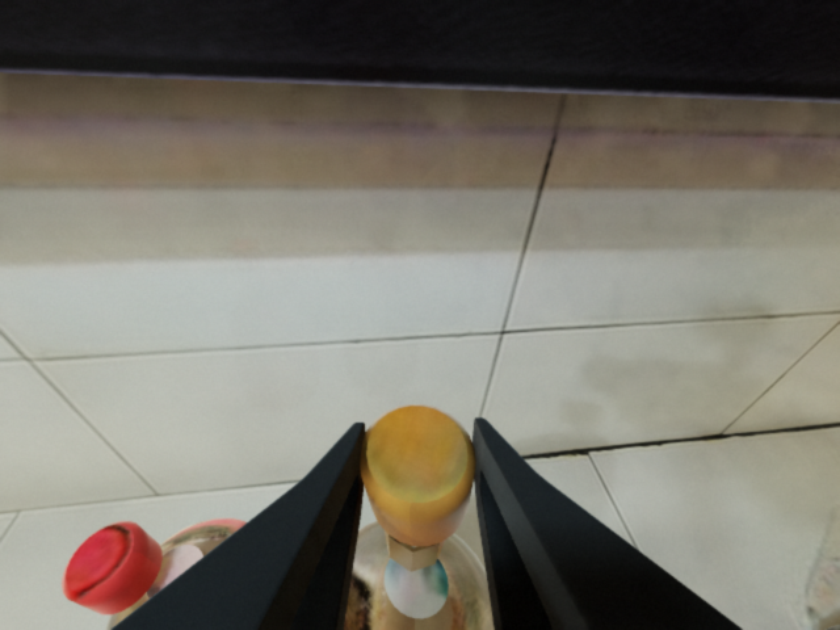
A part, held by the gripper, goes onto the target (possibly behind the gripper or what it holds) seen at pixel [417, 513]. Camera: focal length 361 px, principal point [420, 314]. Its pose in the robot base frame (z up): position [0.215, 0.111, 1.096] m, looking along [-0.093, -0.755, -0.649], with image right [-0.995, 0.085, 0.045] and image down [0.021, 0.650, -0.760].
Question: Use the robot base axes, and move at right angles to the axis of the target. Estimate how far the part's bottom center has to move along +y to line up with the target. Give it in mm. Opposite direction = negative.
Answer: -6.2
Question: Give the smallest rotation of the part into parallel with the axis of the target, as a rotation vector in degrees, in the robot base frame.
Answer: [3, -1, 0]
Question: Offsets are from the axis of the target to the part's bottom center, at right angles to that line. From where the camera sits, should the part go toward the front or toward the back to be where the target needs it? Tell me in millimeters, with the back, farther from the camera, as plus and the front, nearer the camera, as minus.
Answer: +6.3 mm
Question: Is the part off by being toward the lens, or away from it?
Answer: Toward the lens, 6.3 mm.
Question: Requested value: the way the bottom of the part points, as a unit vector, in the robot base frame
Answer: [-0.02, -0.05, -1.00]
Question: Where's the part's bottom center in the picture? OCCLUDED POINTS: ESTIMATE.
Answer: [419, 489]
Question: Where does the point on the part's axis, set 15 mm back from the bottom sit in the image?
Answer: [421, 470]
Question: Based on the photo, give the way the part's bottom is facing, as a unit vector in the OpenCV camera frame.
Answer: [-0.03, 0.72, 0.69]
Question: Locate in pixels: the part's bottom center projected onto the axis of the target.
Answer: [421, 471]
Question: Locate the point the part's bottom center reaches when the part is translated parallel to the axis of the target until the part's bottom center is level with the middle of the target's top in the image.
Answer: [415, 529]
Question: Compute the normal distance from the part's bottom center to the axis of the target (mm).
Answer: 6.3
